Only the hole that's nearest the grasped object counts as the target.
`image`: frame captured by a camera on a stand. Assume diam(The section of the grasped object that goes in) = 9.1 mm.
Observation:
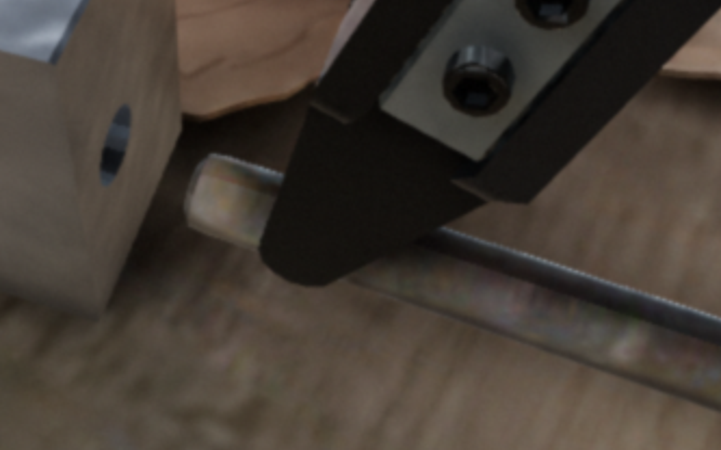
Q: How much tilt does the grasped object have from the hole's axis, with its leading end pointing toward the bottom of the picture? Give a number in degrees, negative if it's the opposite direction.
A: -3.4
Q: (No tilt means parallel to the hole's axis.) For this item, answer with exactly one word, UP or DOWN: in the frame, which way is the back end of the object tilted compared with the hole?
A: DOWN
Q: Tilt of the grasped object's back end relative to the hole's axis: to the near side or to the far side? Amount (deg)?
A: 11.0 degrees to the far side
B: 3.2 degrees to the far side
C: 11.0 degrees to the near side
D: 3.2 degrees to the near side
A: B
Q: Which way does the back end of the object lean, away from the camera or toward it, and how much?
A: Away from the camera, 3.2 degrees.
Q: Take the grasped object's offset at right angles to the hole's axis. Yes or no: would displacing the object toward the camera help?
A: Yes
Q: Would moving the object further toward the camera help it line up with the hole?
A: Yes
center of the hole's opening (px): (115, 145)
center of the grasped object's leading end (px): (192, 186)
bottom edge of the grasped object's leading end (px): (180, 223)
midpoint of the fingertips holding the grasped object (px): (287, 251)
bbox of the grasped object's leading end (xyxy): [178, 150, 205, 222]
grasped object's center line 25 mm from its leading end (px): (408, 260)
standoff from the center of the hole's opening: 9.3 mm
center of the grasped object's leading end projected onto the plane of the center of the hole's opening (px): (117, 165)
